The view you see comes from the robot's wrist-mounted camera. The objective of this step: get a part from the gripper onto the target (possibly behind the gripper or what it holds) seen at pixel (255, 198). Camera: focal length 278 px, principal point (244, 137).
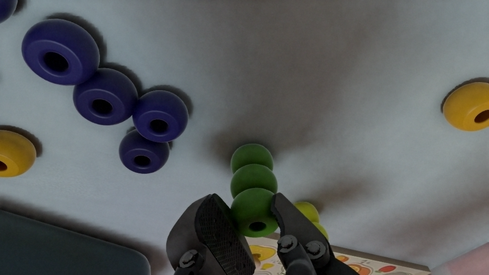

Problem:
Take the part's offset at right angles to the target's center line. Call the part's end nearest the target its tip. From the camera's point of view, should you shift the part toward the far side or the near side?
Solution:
The far side

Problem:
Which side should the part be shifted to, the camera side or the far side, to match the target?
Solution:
The far side, 2 mm.

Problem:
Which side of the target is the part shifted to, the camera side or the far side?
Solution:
The camera side, 2 mm.
